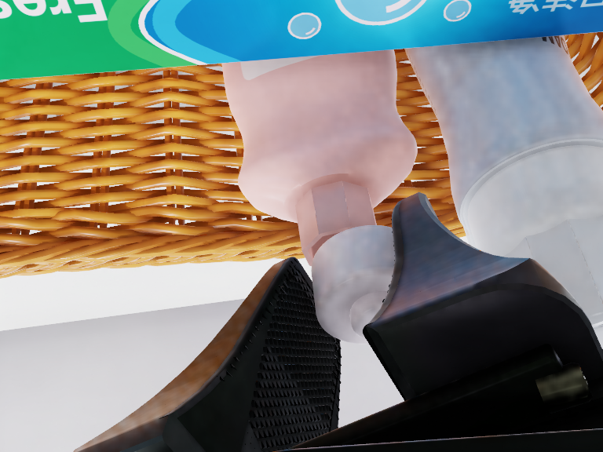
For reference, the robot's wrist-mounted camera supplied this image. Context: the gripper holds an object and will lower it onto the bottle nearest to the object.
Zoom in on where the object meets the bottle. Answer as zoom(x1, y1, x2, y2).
zoom(230, 150, 470, 390)
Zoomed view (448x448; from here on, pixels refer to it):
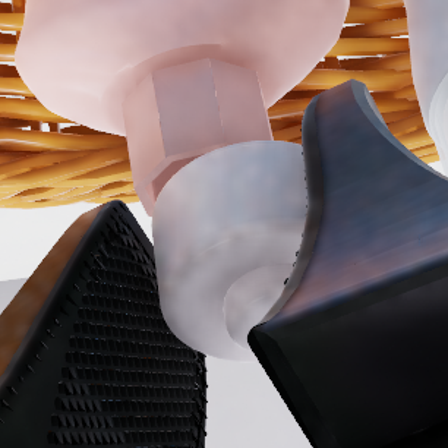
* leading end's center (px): (252, 209)
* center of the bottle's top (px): (208, 186)
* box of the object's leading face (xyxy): [150, 135, 354, 276]
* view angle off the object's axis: 48°
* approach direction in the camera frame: [-0.12, -0.82, 0.55]
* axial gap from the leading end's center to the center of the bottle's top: 8.3 mm
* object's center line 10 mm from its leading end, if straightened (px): (267, 281)
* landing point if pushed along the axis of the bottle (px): (240, 154)
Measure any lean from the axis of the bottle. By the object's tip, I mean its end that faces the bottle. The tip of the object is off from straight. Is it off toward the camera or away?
away
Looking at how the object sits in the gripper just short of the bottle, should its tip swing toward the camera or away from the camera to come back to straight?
Its tip should swing 13° toward the camera.
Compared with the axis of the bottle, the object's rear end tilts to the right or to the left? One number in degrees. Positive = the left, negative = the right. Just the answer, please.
1
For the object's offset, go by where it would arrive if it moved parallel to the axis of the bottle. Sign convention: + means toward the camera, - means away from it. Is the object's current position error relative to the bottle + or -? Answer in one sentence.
The error is +.
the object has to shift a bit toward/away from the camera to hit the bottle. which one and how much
away, 6.3 mm
